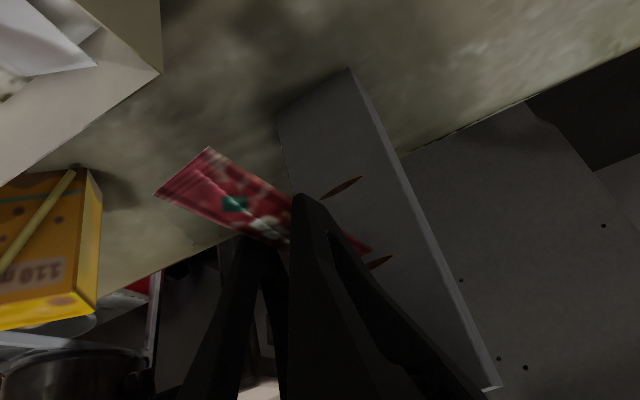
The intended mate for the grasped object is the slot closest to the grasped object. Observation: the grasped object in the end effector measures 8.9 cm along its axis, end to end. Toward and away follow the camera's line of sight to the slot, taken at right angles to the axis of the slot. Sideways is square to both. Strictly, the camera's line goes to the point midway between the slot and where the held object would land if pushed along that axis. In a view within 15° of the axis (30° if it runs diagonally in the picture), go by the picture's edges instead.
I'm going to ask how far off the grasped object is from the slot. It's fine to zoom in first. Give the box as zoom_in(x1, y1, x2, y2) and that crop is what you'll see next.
zoom_in(220, 70, 470, 320)
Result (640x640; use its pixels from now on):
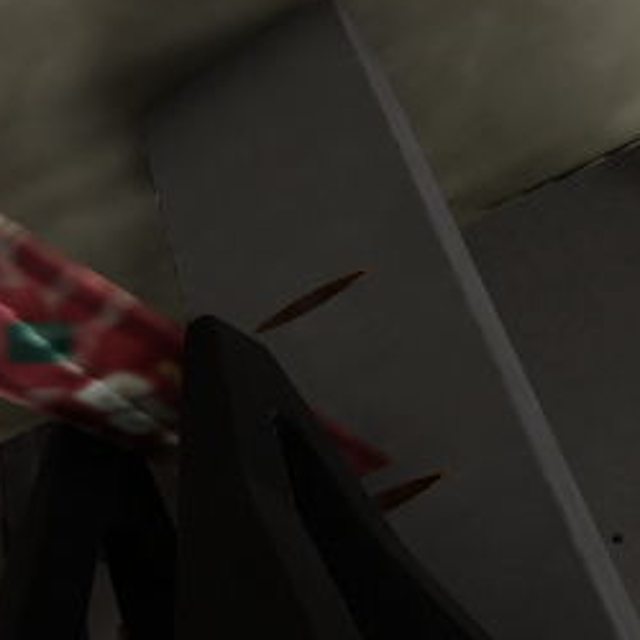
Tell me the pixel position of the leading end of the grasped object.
(336, 489)
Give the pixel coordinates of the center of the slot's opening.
(375, 506)
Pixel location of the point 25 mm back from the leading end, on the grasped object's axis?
(248, 443)
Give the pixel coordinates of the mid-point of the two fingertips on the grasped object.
(158, 381)
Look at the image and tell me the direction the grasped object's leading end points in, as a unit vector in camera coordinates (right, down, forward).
[0.58, 0.38, 0.72]
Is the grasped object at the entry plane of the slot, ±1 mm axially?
no
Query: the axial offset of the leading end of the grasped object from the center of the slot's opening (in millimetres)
10.1
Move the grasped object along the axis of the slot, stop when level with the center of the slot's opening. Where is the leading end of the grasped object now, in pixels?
(361, 503)
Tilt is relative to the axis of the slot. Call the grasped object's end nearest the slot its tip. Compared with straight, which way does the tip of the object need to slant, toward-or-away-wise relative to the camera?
Away from the camera
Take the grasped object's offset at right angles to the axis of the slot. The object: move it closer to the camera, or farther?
Closer
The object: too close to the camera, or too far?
Too far
